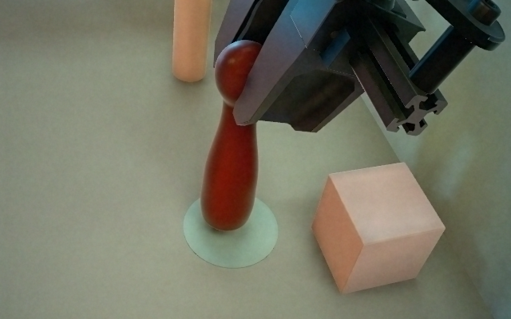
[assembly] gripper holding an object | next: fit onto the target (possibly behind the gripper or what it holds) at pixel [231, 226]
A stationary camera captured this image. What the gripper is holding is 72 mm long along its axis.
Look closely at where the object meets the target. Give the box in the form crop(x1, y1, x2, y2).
crop(110, 59, 370, 319)
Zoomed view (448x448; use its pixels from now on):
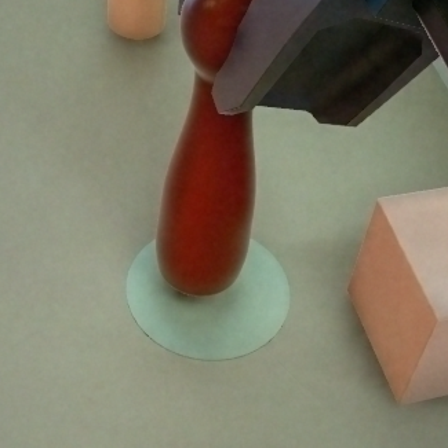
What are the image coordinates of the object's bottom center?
(198, 265)
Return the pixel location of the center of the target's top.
(208, 288)
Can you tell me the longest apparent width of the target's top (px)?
165 px
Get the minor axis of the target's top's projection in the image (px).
132 px
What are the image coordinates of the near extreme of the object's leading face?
(193, 298)
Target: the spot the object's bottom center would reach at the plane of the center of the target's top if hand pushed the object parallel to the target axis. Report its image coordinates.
(197, 274)
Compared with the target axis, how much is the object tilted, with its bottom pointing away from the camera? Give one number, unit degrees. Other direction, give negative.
-2
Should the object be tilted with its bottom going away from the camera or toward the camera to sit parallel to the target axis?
away
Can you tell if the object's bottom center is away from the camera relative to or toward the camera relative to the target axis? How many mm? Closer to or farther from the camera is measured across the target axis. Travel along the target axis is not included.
away, 3 mm
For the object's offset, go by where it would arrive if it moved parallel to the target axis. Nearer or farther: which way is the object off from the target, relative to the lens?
Farther
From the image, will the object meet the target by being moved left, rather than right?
No
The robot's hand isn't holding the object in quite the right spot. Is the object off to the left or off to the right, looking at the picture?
It's off to the left.
